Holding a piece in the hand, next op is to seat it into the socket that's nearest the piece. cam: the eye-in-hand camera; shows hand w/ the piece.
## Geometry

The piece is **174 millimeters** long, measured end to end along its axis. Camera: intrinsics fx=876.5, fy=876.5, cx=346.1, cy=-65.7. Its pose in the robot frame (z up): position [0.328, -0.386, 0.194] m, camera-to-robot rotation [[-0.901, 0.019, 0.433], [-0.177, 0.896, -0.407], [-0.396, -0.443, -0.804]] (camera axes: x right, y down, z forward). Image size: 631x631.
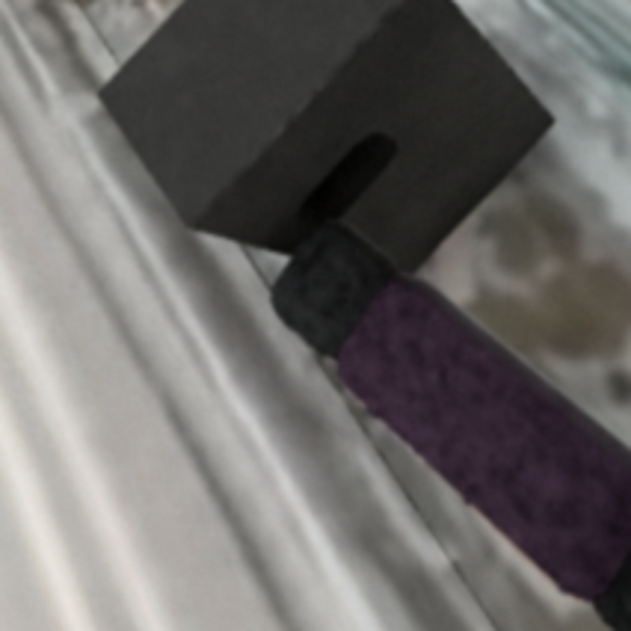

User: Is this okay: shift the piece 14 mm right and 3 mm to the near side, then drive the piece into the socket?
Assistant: No. Tilt the piece's back end 10 degrees left and 8 degrees to the near side, pivoting on its leading end. Then make that move, and guide it straight in.
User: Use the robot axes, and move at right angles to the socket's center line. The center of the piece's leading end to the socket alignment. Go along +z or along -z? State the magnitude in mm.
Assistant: 0 mm
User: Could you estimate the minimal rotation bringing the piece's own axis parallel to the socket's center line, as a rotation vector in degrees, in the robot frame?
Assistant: [6, 7, -9]
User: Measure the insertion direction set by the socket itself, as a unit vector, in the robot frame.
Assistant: [0.79, -0.61, 0.00]
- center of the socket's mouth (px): (347, 182)
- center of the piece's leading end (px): (297, 255)
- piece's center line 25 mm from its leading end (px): (417, 361)
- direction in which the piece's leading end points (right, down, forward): [-0.76, -0.49, 0.44]
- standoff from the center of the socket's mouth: 2 mm
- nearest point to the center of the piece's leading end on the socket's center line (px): (356, 192)
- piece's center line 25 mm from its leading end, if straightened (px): (393, 381)
